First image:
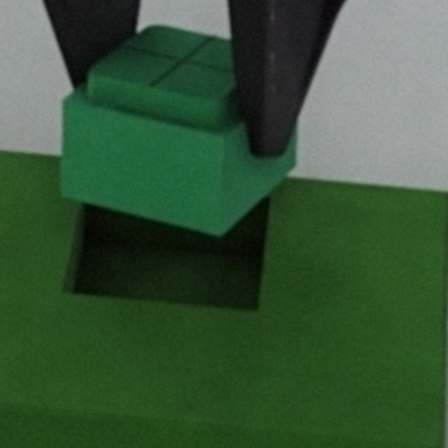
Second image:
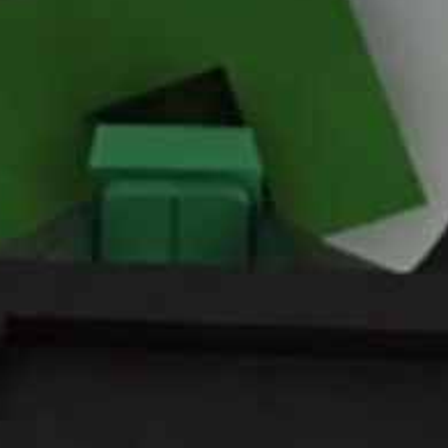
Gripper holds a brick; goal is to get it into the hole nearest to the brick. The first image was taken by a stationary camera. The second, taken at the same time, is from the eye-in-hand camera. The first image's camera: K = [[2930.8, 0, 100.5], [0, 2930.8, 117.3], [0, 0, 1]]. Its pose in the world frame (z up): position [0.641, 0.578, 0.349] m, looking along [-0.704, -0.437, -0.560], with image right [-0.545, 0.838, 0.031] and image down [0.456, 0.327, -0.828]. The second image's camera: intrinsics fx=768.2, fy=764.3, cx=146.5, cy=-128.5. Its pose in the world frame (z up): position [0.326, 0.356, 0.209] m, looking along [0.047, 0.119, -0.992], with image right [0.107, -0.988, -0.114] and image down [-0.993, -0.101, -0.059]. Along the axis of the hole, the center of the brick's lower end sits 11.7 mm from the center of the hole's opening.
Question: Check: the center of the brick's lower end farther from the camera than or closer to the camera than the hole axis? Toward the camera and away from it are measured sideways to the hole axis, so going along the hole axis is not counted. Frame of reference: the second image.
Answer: Farther

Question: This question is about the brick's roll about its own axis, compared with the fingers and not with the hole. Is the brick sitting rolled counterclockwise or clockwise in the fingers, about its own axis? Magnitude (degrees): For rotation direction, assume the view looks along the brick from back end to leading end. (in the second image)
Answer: 0°

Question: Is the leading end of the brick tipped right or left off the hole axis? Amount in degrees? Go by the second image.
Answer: Left, 7°

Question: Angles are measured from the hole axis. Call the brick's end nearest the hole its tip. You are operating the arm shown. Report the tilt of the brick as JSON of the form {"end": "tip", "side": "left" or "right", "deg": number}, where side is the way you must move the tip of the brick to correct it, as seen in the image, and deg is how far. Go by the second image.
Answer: {"end": "tip", "side": "right", "deg": 7}

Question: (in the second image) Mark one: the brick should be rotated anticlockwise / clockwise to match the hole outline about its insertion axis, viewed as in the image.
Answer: anticlockwise

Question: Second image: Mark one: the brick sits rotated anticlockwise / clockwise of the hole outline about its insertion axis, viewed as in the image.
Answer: clockwise

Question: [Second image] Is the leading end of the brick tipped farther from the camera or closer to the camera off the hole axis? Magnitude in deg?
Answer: Closer, 6°
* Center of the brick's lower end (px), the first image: (180, 181)
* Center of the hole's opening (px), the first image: (168, 243)
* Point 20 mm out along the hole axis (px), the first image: (173, 153)
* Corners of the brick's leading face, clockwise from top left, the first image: (60, 196), (142, 130), (296, 167), (220, 237)
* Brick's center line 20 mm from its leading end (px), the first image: (182, 80)
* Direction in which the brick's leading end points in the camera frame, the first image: [-0.01, 0.91, 0.43]
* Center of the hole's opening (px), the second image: (176, 164)
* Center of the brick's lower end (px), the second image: (172, 199)
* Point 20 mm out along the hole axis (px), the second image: (169, 196)
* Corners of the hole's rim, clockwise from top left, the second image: (79, 115), (222, 65), (278, 215), (131, 264)
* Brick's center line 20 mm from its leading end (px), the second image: (173, 253)
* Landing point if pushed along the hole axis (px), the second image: (177, 180)
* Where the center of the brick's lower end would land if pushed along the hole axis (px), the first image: (177, 233)

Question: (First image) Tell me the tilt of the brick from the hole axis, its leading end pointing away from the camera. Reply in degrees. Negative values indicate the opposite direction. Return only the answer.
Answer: -9

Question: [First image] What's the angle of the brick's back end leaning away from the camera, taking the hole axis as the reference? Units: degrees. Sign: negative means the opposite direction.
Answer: 9
